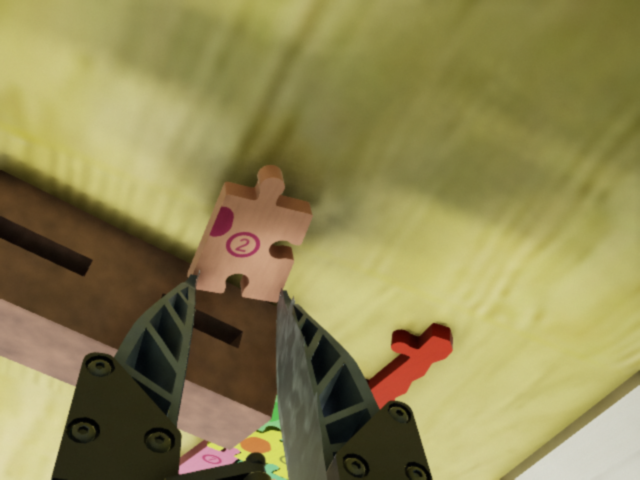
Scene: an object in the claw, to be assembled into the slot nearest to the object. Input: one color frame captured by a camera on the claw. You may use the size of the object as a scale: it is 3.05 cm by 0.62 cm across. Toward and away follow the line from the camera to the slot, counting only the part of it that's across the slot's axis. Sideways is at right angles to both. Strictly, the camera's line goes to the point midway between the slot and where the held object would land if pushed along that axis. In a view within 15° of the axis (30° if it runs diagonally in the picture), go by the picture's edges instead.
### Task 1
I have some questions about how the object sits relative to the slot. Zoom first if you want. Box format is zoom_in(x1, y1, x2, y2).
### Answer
zoom_in(90, 110, 390, 410)
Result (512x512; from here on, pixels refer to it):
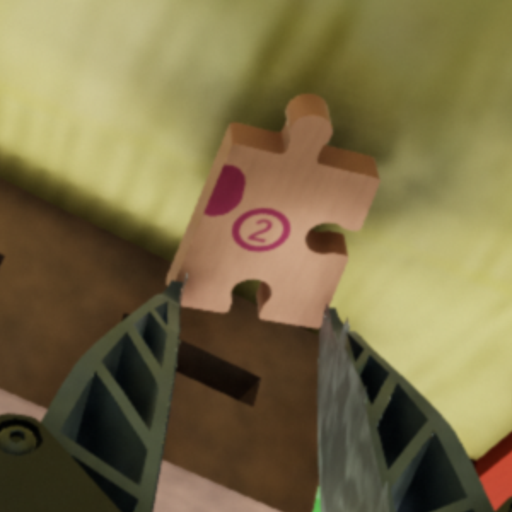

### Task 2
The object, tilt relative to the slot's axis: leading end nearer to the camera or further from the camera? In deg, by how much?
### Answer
nearer, 7°

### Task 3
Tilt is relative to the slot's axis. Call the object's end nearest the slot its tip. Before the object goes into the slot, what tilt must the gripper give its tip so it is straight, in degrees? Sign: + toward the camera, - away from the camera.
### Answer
-7°

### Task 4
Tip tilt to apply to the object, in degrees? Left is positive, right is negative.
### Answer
+13°

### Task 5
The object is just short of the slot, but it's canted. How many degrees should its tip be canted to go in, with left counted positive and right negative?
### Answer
+13°

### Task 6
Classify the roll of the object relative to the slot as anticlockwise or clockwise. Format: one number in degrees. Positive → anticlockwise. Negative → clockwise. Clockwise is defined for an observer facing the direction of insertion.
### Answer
14

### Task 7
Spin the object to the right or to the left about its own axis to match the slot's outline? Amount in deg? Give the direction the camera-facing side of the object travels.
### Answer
left, 14°

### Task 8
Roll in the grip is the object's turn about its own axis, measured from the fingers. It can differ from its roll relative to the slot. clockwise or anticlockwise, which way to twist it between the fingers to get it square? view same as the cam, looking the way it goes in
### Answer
clockwise

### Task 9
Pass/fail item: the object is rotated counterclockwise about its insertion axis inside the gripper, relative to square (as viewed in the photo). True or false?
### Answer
True
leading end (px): (243, 305)
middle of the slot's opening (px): (189, 360)
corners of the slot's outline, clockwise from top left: (124, 312), (261, 377), (253, 407), (112, 341)
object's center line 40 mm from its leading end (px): (318, 145)
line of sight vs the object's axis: 48°
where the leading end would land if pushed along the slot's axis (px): (192, 362)
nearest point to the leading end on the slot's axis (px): (240, 303)
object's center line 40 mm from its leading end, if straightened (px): (347, 189)
